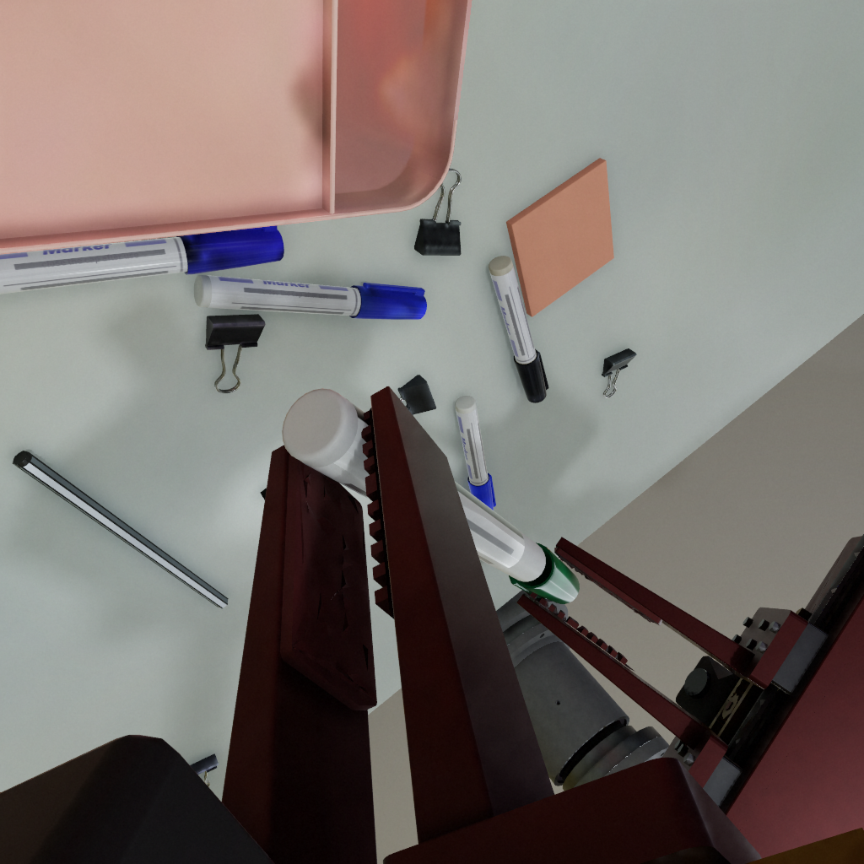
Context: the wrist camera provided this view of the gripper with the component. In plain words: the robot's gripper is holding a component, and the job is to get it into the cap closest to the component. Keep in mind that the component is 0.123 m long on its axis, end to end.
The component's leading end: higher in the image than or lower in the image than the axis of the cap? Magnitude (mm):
lower, 1.3 mm
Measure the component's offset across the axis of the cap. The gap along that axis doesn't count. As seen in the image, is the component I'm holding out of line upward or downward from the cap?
downward
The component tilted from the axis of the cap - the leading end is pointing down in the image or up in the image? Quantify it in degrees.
up, 1°
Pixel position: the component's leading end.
(526, 561)
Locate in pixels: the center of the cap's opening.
(531, 565)
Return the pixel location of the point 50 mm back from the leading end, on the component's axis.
(470, 525)
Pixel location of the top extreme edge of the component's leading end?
(525, 541)
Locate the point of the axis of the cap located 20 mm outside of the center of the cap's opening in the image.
(513, 552)
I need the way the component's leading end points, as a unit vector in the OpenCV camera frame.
[0.42, 0.36, 0.83]
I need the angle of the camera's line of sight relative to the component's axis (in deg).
20°
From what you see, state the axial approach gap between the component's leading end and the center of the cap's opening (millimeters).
11.2 mm
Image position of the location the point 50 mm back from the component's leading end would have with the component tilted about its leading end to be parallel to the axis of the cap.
(471, 523)
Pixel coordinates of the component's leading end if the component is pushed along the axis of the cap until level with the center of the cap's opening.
(536, 568)
